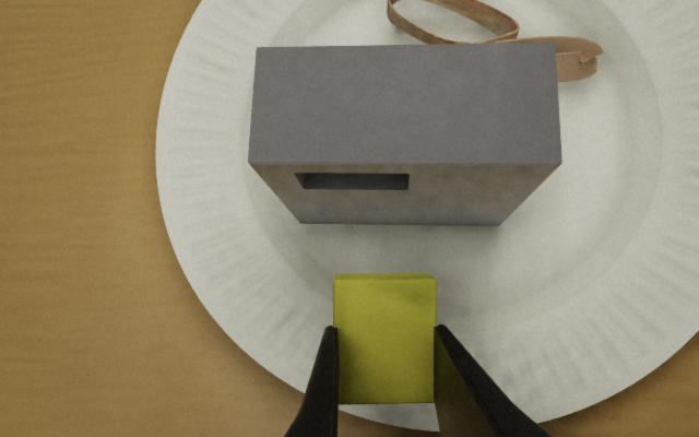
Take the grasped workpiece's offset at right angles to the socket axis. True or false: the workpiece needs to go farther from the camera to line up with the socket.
True
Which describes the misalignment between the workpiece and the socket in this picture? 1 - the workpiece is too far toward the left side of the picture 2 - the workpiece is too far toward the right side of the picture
2
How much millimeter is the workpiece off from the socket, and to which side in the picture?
8.8 mm to the right
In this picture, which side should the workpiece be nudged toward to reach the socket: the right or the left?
It should be nudged toward the left.
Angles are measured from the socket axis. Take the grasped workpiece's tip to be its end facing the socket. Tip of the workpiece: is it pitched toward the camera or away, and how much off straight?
Toward, 14.2°
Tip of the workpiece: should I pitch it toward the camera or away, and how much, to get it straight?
Away, 14.2°
